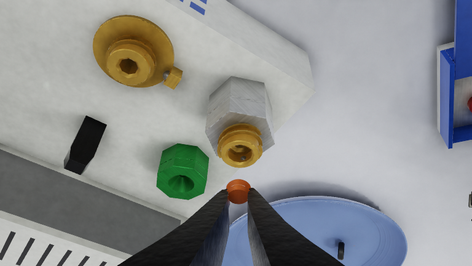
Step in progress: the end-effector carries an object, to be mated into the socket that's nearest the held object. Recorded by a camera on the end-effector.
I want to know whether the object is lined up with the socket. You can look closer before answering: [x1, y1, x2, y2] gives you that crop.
[200, 120, 300, 220]
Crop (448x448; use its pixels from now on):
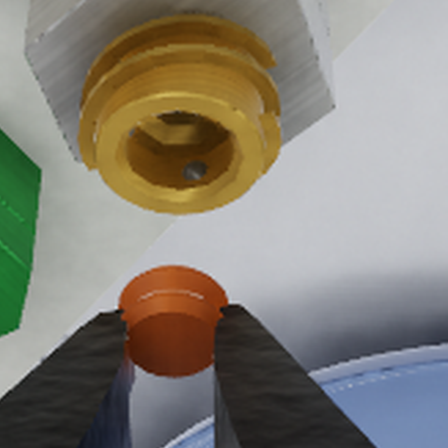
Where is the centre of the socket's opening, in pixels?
[179, 157]
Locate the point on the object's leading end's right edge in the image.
[229, 299]
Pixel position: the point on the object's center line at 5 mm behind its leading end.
[173, 331]
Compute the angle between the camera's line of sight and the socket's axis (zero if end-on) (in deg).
45
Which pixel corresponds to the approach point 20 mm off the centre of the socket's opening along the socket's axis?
[175, 289]
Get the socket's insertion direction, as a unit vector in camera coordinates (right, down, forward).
[0.02, -0.67, 0.74]
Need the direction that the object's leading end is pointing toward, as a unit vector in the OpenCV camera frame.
[0.03, -0.61, 0.79]
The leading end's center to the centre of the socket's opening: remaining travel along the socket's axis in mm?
19.5 mm
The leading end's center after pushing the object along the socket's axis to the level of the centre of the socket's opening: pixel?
[177, 168]
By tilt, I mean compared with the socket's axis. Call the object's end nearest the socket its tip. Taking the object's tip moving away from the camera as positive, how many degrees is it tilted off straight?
4°
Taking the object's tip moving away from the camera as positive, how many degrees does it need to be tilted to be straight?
-4°
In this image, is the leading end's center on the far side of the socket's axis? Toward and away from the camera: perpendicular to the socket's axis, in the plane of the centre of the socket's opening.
yes
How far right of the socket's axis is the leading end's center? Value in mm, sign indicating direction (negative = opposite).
-0.2
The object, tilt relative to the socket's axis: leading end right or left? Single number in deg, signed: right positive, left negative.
0
